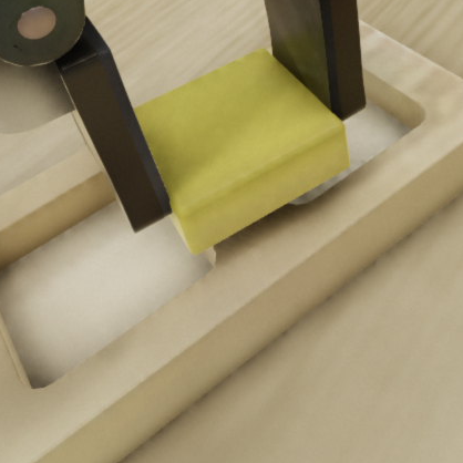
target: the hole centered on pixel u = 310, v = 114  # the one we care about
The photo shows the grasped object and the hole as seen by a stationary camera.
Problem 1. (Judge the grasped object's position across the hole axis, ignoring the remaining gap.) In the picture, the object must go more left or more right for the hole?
More right

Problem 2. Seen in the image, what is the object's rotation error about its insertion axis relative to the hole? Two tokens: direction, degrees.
clockwise 6

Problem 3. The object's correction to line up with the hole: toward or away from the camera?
Away

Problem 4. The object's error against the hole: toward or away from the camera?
Toward

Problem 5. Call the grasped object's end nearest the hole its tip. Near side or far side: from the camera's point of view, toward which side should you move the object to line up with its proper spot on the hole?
Far side
